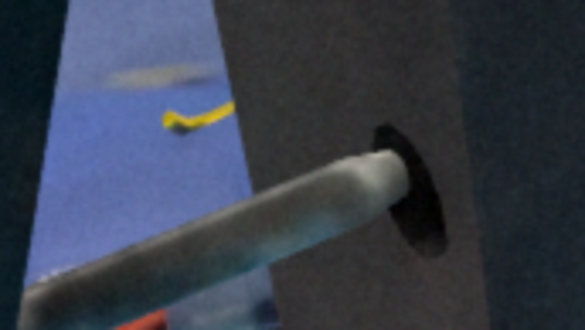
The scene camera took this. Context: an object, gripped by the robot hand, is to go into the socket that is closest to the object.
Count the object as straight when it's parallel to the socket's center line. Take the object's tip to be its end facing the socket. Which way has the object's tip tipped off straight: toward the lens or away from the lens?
Away from the lens, by 12°.

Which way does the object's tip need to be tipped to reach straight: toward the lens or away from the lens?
Toward the lens, by 12°.

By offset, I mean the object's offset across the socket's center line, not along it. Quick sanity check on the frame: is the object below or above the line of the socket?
Above

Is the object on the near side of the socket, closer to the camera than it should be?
Yes

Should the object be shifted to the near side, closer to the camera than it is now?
No

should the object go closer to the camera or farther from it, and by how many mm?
farther from the camera, 2 mm
